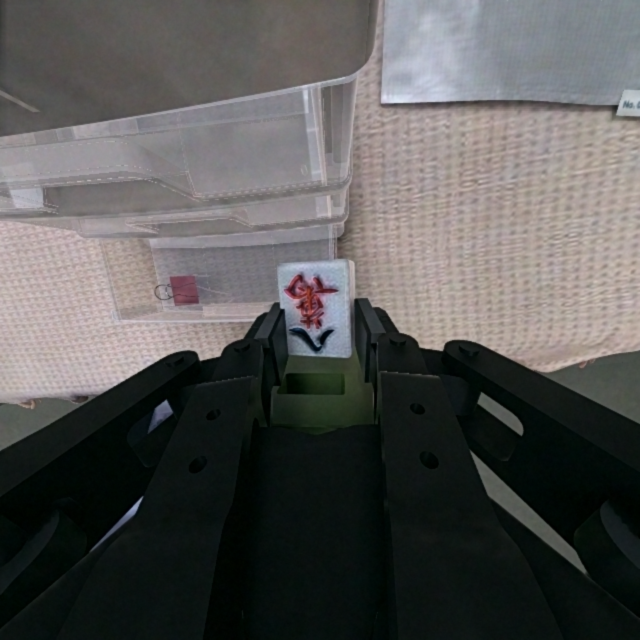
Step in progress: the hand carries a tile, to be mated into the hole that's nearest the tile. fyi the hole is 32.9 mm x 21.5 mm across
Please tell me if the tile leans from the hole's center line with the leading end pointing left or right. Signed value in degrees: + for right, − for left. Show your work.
Leading end at [321, 349]
30 mm back along its center line: [318, 289]
If it were straight, that would be at [319, 289]
The difference has a component of 0.7 px left
At about 2.13 px/mm, that's 0.7 / 2.13 = 0.3 mm
Its rear end leans asin(0.3 / 30) = 1° that way, so its leading end points right
Final answer: 1

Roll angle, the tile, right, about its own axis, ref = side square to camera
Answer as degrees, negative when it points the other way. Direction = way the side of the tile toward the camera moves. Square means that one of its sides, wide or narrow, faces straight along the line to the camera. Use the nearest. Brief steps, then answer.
Across its leading end, its midline runs from [292, 348] to [354, 351]
Square to the camera, that would run from [289, 351] to [353, 348]
So it's rolled about 17° left
Final answer: -17

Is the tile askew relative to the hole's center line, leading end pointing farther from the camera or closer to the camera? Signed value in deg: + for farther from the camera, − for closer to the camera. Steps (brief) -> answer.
If it were straight, the tile would be seen about 69° from end-on
It's seen about 71° from end-on
Its rear end leans 71 - 69 = 2° farther from the camera, so its leading end points closer to the camera
Final answer: -2

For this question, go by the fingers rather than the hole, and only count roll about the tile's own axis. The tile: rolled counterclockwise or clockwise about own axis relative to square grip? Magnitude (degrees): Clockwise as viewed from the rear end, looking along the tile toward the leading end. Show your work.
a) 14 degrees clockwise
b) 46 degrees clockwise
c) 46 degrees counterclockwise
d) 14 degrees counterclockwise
Across its leading end, its midline runs from [292, 348] to [354, 351]
Square in the fingers, that would run from [289, 351] to [354, 348]
So it's rolled about 14° clockwise
Final answer: a

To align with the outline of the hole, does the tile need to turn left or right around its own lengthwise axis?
right

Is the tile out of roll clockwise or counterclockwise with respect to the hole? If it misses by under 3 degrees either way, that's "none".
clockwise

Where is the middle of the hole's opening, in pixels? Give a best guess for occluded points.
[312, 382]

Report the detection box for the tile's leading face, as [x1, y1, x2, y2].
[283, 342, 356, 359]

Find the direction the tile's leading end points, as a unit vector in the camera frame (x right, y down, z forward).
[0.05, 0.98, 0.20]

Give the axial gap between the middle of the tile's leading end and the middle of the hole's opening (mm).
17.8 mm

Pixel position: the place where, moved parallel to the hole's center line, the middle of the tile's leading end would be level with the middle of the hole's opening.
[323, 382]
